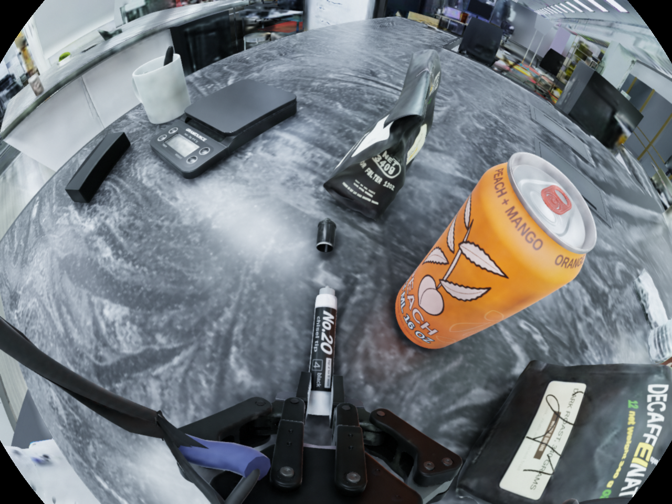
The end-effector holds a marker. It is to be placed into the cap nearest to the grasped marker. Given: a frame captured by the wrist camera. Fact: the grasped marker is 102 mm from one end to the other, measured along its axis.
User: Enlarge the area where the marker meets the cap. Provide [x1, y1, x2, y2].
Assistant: [260, 230, 390, 360]
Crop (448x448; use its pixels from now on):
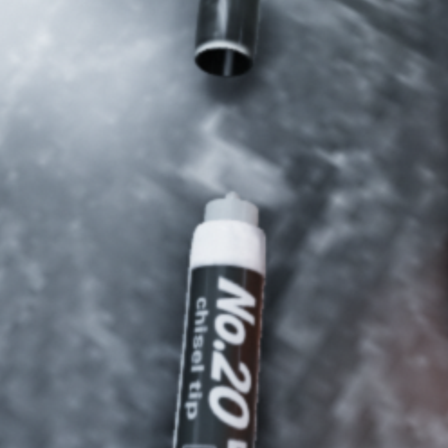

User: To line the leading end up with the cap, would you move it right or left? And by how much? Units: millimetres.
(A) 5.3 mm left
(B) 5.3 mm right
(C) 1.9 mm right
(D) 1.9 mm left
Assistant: A

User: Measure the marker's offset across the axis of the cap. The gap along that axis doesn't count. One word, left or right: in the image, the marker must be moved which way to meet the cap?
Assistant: left

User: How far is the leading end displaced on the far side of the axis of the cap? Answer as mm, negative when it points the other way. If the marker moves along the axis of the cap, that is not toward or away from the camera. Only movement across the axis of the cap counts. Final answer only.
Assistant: +2.1

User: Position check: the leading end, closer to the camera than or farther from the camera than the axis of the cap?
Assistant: farther

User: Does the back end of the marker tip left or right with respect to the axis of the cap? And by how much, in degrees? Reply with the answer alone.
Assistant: 0°

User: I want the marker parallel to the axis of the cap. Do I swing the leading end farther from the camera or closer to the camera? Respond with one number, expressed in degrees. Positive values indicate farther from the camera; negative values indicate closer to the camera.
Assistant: -1

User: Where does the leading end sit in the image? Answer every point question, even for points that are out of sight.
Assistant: (233, 192)

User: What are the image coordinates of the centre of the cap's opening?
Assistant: (223, 62)

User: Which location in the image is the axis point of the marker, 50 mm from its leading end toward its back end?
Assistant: (217, 398)

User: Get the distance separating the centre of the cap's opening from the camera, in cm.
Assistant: 23.3 cm
